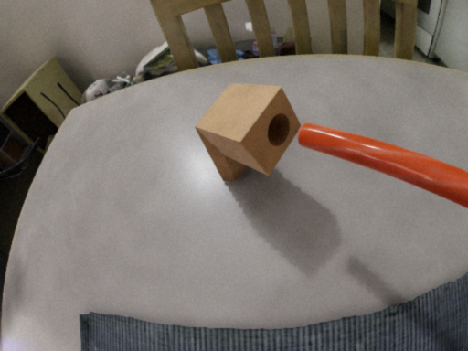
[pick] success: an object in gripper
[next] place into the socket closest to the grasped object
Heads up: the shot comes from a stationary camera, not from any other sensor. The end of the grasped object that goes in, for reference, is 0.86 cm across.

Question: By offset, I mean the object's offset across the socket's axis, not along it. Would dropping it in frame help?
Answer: Yes

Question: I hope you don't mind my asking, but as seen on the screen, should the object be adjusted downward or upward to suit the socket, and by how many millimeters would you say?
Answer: Downward, 1 mm

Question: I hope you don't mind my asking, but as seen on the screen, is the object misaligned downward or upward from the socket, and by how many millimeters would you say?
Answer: Upward, 1 mm

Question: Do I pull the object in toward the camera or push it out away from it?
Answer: Push it out away from the camera, 2 mm.

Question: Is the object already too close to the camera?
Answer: Yes

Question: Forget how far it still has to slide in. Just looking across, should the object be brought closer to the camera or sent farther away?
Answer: farther away

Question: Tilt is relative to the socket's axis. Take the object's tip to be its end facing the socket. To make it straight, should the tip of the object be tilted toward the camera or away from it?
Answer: The tip should be tilted 2° toward the camera.

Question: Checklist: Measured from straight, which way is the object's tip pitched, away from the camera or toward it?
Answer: The tip is pitched 2° away from the camera.

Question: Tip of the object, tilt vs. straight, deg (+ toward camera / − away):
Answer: -2°
